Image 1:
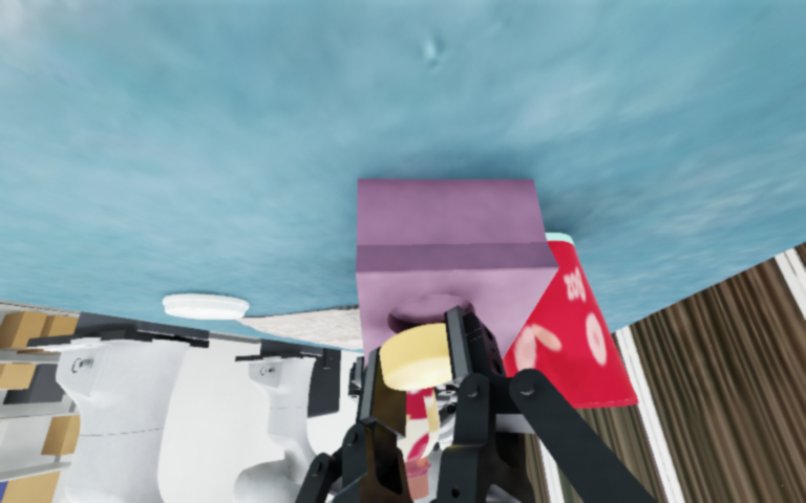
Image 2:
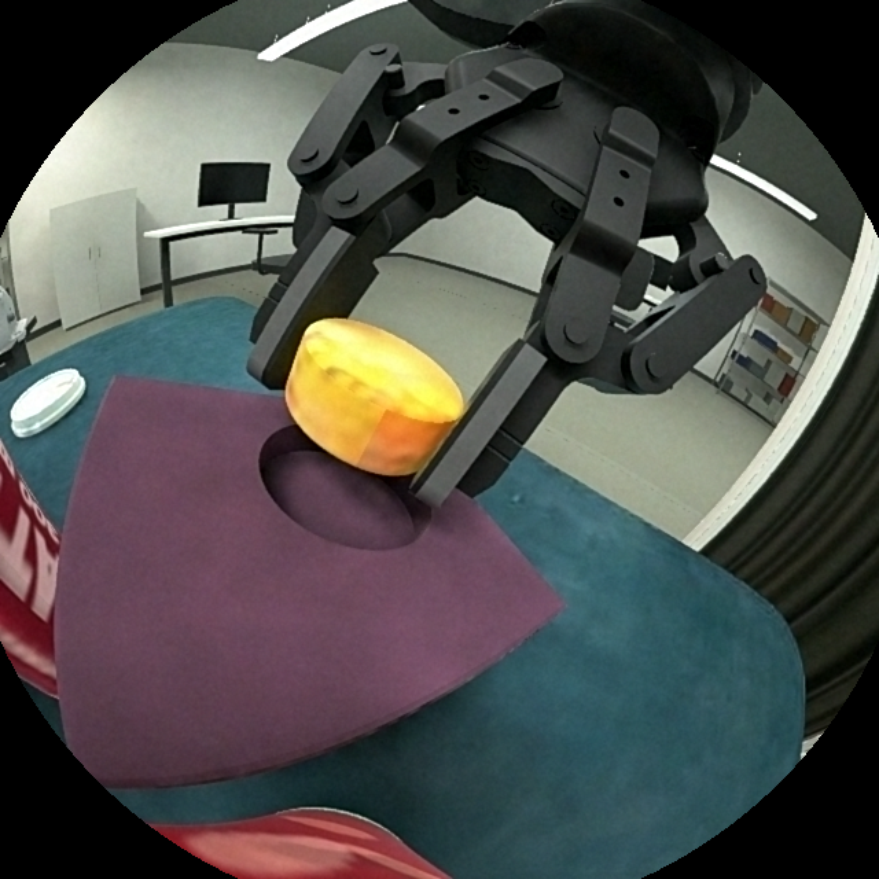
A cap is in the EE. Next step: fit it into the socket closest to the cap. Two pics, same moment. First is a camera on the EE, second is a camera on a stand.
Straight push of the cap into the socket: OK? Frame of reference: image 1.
No. Swing the cap's tail end 8° to the left and 4° toward the viewer, pivoting on its leading end. Move the cap 6.8 mm to the right and 2.6 mm away from the viewer. Then slide it straight in.
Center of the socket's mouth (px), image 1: [431, 319]
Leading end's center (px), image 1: [420, 341]
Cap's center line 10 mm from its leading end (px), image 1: [425, 361]
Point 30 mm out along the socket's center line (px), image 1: [439, 378]
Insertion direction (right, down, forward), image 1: [-0.07, -0.74, 0.67]
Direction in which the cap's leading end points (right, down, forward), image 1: [-0.20, -0.76, 0.62]
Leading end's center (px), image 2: [362, 417]
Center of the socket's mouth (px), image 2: [349, 476]
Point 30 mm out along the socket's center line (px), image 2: [403, 363]
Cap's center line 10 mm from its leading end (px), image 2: [379, 383]
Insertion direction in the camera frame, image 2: [-0.47, 0.80, 0.38]
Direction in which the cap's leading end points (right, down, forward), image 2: [-0.51, 0.71, 0.49]
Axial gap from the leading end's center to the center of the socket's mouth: 12.4 mm
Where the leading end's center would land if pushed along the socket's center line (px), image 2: [344, 457]
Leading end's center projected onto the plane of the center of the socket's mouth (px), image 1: [417, 318]

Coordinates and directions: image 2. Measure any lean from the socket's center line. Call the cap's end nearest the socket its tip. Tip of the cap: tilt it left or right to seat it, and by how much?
Right by 3°
